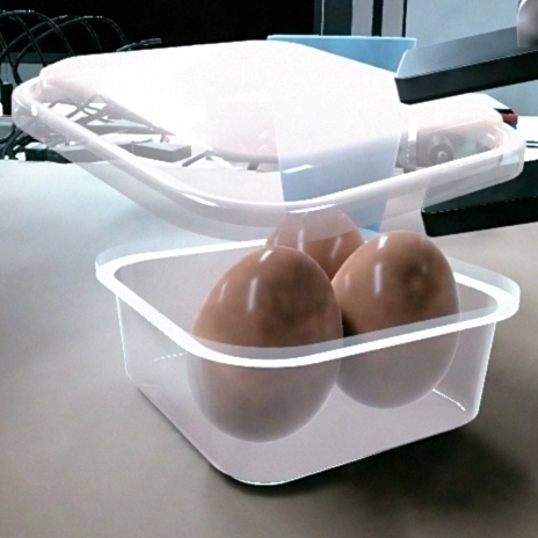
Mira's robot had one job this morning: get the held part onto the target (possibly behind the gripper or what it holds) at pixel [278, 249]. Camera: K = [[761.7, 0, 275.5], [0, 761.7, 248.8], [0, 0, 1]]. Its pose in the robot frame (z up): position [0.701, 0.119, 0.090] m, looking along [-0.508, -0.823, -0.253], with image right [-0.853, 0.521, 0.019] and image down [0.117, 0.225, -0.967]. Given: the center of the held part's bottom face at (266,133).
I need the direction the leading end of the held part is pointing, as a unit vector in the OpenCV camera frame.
[-0.08, 0.89, 0.44]

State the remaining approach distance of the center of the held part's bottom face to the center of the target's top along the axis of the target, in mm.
30.6 mm

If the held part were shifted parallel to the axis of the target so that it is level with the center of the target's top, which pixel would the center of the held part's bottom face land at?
(264,252)

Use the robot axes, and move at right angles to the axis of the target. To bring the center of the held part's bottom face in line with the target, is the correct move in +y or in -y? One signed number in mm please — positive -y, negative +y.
1.1

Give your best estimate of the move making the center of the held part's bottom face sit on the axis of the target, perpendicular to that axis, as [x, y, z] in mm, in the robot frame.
[-4.9, -1.1, 0.0]

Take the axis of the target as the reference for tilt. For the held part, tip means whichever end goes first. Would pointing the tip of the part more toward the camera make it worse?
No

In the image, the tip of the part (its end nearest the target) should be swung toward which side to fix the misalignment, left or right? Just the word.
right

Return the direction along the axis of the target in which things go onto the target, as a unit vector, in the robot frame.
[0.00, 0.00, -1.00]

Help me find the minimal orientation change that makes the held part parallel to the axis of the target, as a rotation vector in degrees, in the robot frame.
[12, -3, 0]

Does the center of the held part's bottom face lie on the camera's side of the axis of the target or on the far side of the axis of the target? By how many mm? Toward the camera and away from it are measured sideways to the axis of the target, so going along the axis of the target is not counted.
camera's side, 3.5 mm

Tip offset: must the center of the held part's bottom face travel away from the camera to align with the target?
yes
